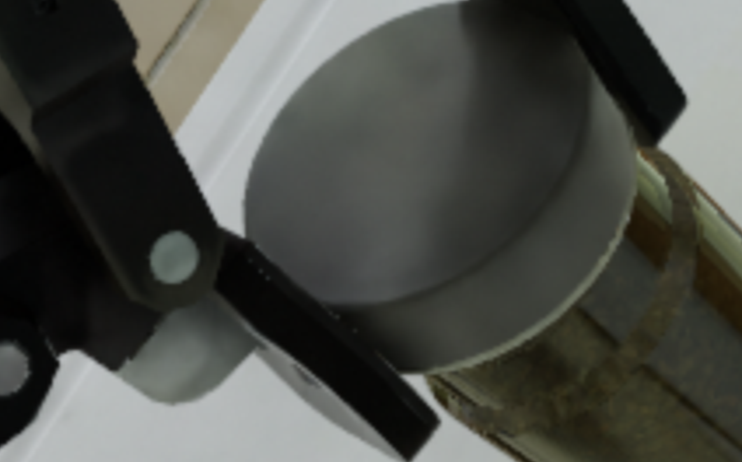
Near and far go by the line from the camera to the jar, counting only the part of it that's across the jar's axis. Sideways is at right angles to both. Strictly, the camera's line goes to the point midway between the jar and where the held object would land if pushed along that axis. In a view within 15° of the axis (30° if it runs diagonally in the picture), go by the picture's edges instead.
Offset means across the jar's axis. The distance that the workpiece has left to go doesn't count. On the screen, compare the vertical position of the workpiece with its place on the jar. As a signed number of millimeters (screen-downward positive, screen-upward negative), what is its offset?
+1.0 mm
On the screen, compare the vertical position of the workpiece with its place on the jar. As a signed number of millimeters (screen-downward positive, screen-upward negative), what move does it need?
-1.0 mm
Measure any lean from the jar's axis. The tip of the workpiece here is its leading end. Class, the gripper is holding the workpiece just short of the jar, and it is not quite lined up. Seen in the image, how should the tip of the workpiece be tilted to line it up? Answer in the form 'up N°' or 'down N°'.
up 8°
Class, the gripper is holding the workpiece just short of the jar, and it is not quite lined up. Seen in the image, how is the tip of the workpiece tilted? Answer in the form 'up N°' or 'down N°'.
down 8°
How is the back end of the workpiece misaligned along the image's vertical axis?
Tilted up
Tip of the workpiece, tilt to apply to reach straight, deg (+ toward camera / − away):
5°
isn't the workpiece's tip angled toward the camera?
no
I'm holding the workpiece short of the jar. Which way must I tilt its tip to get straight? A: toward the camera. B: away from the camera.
A
